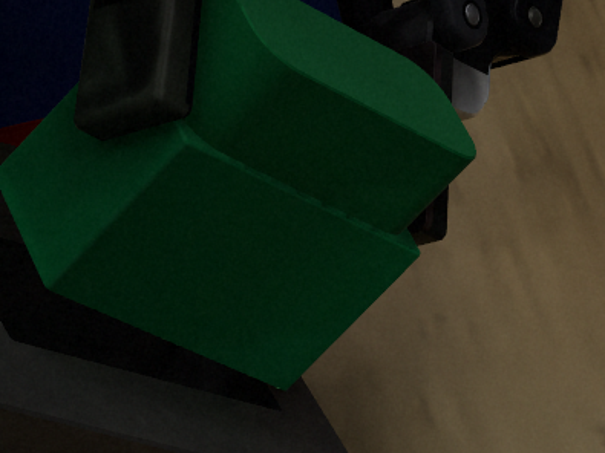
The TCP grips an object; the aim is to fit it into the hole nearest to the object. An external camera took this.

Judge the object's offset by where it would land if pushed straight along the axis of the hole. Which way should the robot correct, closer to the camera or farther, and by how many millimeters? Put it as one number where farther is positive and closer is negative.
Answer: +2.3 mm
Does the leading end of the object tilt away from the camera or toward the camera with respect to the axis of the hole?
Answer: Toward
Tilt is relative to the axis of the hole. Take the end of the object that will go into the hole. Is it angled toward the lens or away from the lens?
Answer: Toward the lens
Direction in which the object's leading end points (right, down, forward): [-0.67, 0.67, 0.31]
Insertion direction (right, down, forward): [-0.57, 0.74, 0.35]
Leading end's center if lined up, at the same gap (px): (145, 280)
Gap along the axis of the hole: 0.94 cm
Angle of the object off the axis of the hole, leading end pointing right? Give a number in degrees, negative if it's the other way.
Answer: -7
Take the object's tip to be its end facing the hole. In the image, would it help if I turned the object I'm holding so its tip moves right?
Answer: Yes
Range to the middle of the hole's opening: 73.1 cm
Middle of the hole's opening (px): (117, 318)
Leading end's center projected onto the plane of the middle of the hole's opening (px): (114, 322)
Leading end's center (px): (141, 284)
